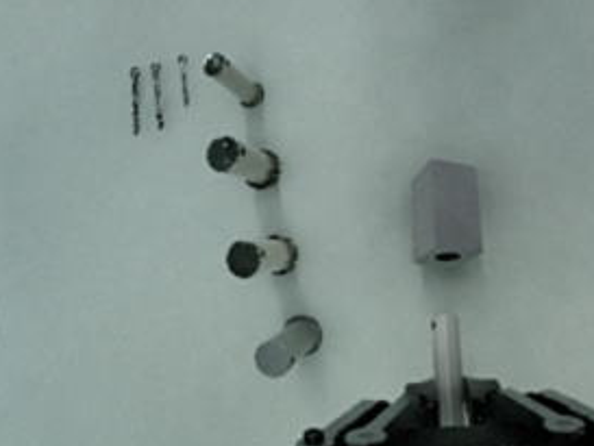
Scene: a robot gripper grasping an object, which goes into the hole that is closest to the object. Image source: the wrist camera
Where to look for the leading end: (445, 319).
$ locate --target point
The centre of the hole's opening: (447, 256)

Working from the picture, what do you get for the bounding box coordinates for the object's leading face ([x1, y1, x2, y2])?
[431, 314, 458, 324]
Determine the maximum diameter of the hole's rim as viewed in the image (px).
27 px
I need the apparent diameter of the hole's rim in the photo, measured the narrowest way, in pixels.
8 px
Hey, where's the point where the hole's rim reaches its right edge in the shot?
(461, 256)
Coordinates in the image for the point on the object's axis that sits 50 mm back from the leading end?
(450, 418)
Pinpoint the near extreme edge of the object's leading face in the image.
(444, 314)
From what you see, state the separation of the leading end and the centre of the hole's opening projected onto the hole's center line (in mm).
34.2 mm
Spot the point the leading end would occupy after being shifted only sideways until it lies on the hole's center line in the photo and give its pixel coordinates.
(450, 320)
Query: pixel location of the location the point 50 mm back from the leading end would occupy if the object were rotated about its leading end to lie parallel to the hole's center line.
(449, 419)
